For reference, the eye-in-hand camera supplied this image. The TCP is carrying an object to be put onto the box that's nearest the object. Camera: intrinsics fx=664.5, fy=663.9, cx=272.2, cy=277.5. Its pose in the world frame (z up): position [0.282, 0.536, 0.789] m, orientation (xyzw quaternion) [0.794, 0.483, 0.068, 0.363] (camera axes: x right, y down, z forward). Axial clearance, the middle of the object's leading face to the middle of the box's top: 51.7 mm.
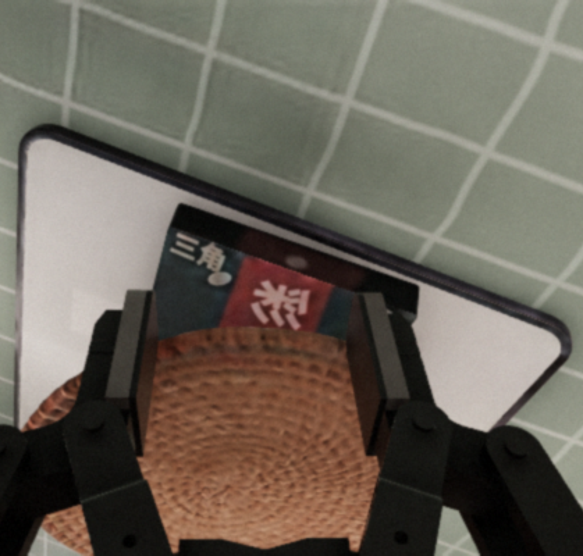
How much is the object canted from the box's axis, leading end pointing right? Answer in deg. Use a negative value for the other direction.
-17
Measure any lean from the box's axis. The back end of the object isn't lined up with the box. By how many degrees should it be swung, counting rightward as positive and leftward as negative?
-17°
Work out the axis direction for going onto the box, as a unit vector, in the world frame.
[0.00, 0.00, -1.00]
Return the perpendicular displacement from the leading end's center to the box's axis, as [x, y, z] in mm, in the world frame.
[1.4, -17.9, 0.0]
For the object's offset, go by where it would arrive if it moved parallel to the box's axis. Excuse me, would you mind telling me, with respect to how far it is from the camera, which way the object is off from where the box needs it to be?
Too near the camera
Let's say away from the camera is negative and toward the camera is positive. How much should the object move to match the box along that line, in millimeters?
-14 mm
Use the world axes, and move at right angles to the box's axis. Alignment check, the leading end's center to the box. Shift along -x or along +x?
+x
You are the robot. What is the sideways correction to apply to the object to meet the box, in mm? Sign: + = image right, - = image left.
-11 mm
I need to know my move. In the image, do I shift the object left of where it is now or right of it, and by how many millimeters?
Left of it, 11 mm
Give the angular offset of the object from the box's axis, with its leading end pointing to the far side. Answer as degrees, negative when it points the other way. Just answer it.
4
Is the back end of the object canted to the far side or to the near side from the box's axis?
Near side
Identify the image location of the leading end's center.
(239, 476)
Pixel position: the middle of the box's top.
(241, 378)
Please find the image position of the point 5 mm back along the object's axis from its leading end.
(239, 488)
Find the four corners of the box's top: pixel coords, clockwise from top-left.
(171, 214), (418, 318), (290, 493), (114, 421)
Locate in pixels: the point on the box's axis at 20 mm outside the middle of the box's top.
(227, 415)
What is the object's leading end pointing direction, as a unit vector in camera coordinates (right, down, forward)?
[-0.06, -0.66, 0.75]
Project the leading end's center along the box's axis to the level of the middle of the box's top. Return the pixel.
(274, 367)
